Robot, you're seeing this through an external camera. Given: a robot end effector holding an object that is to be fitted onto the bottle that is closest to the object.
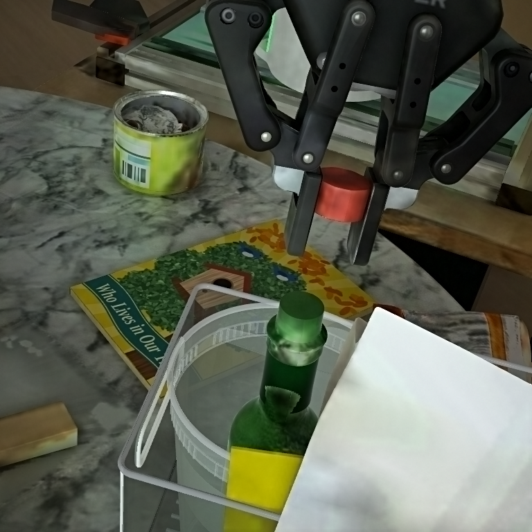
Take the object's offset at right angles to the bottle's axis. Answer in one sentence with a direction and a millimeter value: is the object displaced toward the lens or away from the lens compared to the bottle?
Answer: It is displaced 1 mm away from the lens.
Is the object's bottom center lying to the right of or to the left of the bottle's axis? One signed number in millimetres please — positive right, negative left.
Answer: 7
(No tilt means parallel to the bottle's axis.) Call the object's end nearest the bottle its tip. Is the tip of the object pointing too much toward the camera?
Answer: Yes
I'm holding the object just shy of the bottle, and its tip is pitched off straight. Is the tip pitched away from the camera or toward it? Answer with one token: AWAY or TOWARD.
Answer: TOWARD
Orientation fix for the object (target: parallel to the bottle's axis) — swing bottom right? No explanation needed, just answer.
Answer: yes
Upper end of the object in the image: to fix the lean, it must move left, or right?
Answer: left
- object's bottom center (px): (335, 209)
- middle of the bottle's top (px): (302, 305)
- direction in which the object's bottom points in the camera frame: [-0.20, 0.87, 0.46]
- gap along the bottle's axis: 52 mm
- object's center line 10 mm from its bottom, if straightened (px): (339, 189)
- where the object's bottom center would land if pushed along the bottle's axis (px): (316, 305)
